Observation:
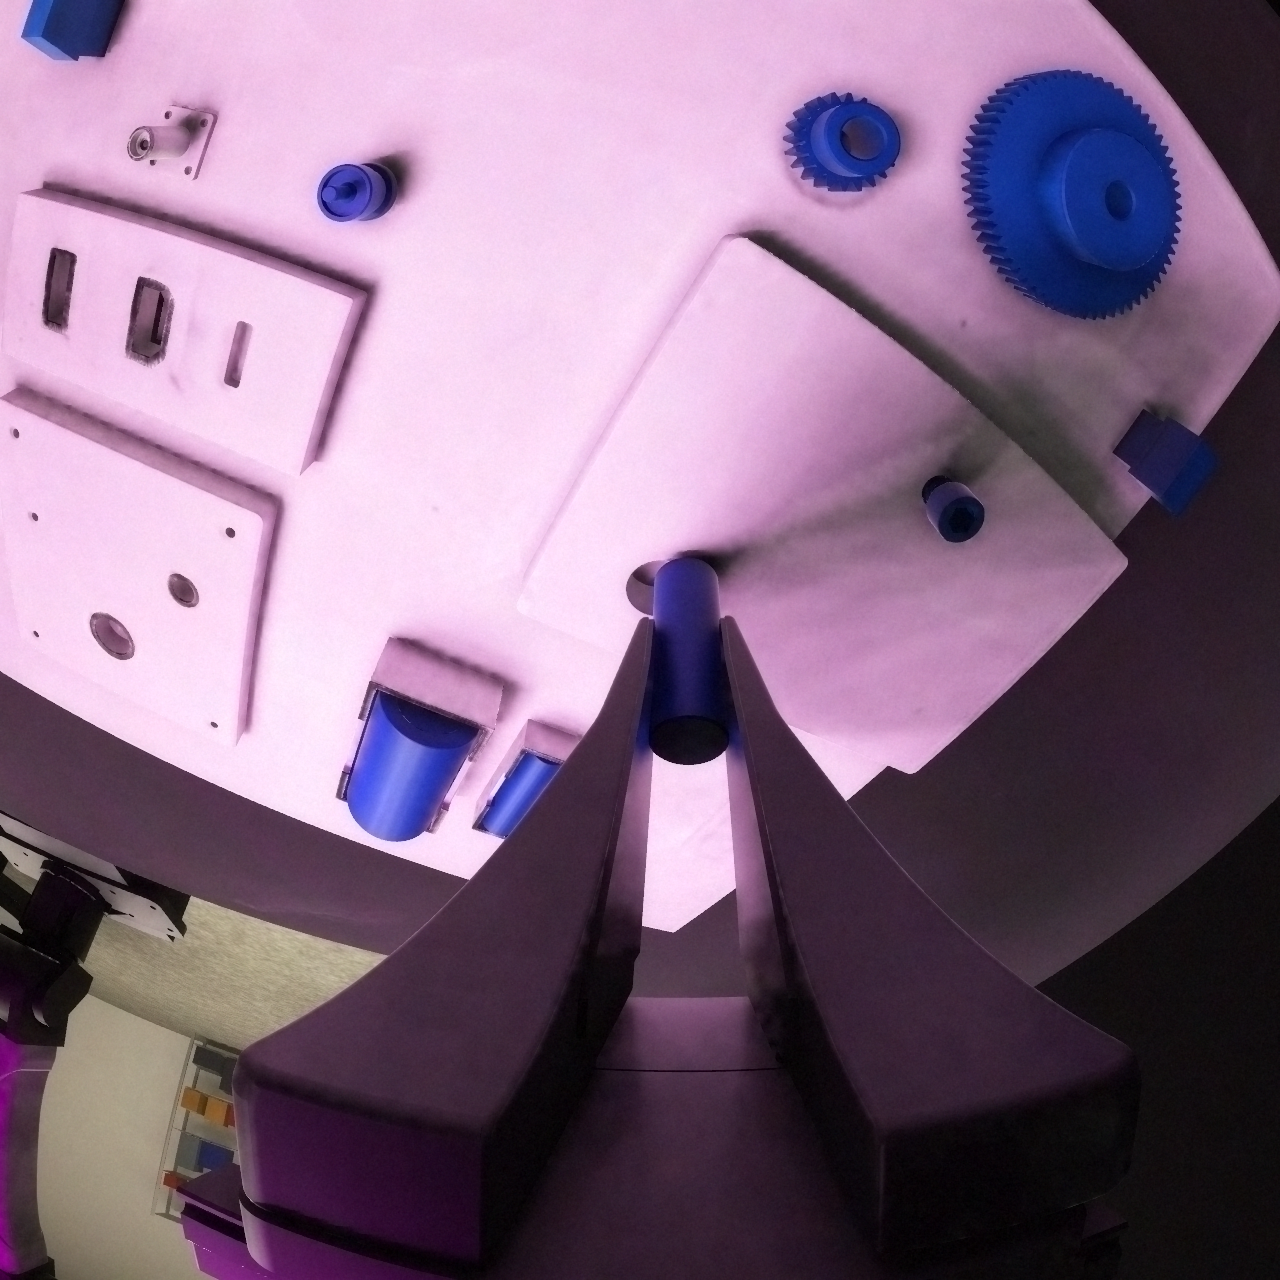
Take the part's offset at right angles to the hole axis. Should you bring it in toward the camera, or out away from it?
Out away from it
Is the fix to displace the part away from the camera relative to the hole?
Yes
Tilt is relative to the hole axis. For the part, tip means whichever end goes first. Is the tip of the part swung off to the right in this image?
Yes.
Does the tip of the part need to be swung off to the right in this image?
No.
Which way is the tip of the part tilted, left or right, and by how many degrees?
Right, 3 degrees
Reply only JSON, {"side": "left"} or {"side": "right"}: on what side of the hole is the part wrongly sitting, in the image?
{"side": "right"}
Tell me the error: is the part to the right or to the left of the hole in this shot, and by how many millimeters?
To the right, 6.6 millimeters
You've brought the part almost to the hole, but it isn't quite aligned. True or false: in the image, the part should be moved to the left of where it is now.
True
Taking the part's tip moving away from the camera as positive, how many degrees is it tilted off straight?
-4°
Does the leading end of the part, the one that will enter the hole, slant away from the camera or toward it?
toward
